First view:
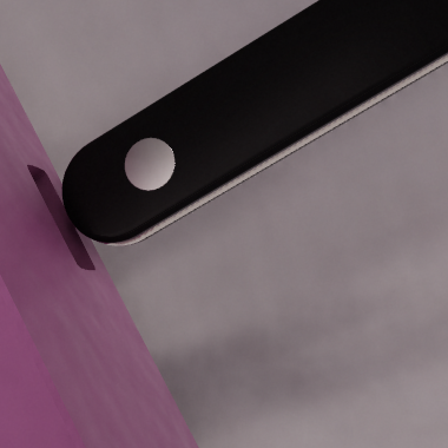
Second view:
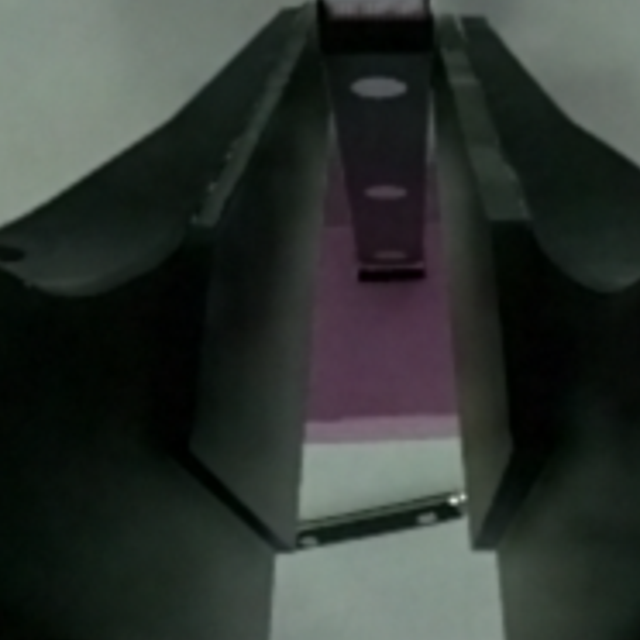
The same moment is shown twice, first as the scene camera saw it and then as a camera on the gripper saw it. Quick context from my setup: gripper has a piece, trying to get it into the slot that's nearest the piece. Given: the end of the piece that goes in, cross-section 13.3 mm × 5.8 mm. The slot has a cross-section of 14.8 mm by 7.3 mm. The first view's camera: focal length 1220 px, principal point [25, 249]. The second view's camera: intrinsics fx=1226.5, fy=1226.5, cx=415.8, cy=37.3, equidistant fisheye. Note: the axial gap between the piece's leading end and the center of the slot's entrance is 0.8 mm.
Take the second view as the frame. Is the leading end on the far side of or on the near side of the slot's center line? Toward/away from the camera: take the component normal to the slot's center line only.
Far side
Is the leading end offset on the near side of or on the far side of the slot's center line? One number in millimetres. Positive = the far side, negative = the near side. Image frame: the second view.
1.7
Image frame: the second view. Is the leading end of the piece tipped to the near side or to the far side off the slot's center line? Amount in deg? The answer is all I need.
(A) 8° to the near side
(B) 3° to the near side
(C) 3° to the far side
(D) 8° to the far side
C
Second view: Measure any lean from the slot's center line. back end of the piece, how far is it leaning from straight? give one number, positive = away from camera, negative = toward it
-3°
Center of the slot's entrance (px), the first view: [61, 217]
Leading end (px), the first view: [73, 218]
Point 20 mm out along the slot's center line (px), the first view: [201, 133]
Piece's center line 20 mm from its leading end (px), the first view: [211, 135]
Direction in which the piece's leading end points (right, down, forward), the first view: [-0.81, 0.48, 0.34]
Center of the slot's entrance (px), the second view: [389, 264]
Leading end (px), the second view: [390, 254]
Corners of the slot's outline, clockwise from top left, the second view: [352, 248], [425, 245], [427, 279], [353, 283]
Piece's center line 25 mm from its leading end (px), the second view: [389, 225]
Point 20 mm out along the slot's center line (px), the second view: [386, 236]
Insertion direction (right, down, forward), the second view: [0.01, 0.43, 0.90]
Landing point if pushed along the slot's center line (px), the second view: [391, 255]
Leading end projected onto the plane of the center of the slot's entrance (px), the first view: [67, 221]
